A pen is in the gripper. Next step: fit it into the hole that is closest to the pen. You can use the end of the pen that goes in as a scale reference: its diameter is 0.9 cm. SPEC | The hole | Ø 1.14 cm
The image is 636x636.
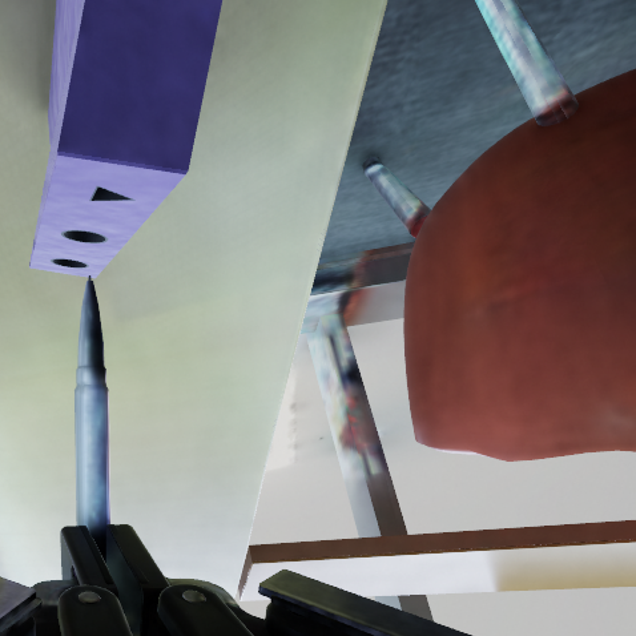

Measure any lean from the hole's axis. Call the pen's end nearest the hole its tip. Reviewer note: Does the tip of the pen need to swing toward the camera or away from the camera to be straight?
The tip needs to swing 3° toward the camera.

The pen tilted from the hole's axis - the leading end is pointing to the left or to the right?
Left

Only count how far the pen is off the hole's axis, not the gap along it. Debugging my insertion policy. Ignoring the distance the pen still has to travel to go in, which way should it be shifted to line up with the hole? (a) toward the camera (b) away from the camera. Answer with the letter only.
b

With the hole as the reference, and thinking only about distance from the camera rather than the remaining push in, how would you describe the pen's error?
Closer to the camera than the target
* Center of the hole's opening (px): [84, 236]
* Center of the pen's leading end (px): [89, 275]
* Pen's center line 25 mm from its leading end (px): [90, 369]
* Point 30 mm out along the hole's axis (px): [63, 346]
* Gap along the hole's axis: 1.05 cm
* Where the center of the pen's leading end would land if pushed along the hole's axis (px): [97, 236]
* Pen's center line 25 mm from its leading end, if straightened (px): [72, 368]
